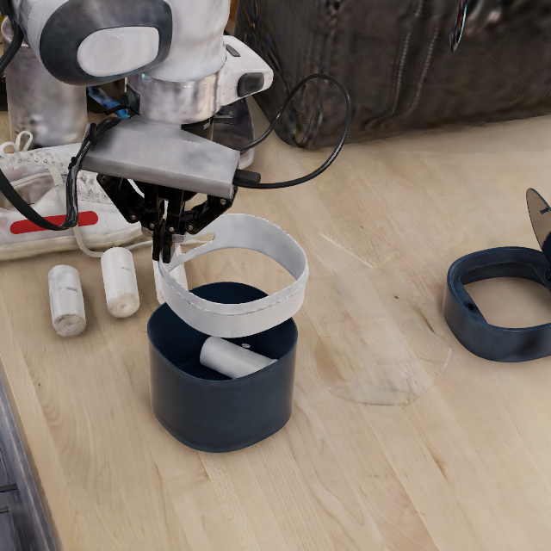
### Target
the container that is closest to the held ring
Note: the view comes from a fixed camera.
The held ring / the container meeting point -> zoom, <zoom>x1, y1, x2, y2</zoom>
<zoom>90, 190, 390, 490</zoom>
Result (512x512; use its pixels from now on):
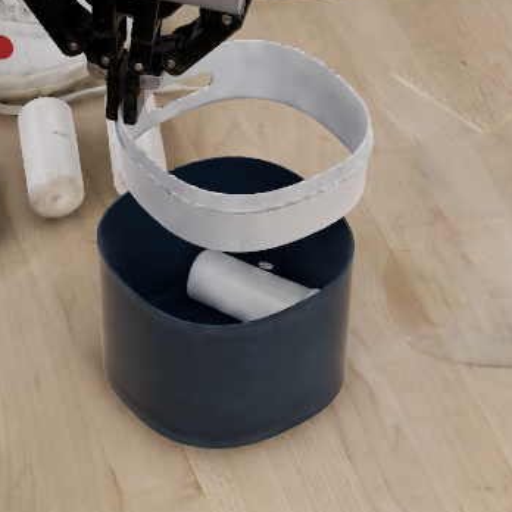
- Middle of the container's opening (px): [225, 239]
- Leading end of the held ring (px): [242, 172]
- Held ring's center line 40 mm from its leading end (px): [244, 116]
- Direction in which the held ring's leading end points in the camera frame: [-0.05, 0.78, 0.63]
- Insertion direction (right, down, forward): [-0.03, 0.77, 0.64]
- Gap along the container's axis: 20 mm
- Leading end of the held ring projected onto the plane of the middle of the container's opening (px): [242, 200]
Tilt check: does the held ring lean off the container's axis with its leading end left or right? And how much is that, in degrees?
Left, 1 degree
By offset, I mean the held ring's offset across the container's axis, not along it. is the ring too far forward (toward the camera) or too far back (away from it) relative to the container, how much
too far back, 33 mm
